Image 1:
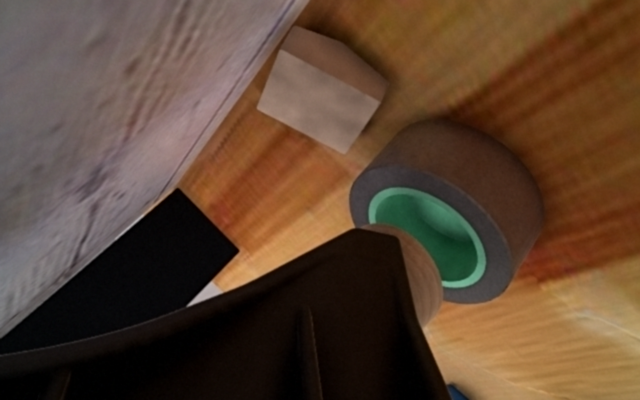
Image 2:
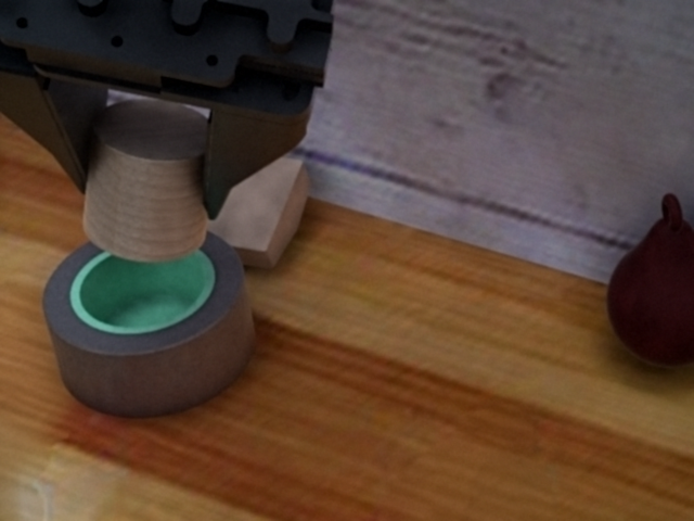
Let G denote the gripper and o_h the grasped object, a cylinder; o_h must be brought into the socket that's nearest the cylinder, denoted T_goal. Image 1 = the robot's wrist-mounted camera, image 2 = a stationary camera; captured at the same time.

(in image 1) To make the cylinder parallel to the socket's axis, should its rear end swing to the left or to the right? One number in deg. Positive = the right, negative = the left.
10.4
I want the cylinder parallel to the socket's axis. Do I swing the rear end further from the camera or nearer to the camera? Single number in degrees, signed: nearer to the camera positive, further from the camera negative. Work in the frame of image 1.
-12.6
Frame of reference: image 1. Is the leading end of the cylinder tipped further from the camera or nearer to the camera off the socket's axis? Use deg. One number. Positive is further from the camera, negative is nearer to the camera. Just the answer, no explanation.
12.6
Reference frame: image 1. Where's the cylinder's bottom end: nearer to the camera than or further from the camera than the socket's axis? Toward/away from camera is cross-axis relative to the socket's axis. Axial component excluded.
Nearer
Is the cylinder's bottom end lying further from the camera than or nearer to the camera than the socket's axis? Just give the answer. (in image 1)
Nearer
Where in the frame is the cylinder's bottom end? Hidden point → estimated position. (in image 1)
(393, 275)
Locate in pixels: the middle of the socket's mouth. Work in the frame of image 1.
(424, 239)
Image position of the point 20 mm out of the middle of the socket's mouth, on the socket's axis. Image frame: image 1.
(387, 288)
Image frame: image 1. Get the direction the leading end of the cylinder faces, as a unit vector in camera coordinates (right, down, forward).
[0.65, -0.38, 0.66]
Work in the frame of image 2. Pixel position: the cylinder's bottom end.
(144, 229)
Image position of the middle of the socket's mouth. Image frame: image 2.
(142, 285)
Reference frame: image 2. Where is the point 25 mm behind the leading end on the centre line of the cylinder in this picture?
(154, 143)
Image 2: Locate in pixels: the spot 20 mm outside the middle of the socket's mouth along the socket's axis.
(128, 224)
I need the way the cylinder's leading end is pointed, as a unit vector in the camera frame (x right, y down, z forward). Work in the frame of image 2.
[-0.15, 0.84, 0.53]
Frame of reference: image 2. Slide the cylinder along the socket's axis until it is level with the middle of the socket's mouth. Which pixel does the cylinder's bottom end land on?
(156, 283)
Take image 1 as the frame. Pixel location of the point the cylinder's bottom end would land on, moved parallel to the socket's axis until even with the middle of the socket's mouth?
(425, 231)
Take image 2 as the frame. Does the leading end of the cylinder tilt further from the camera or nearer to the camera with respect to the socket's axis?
Nearer
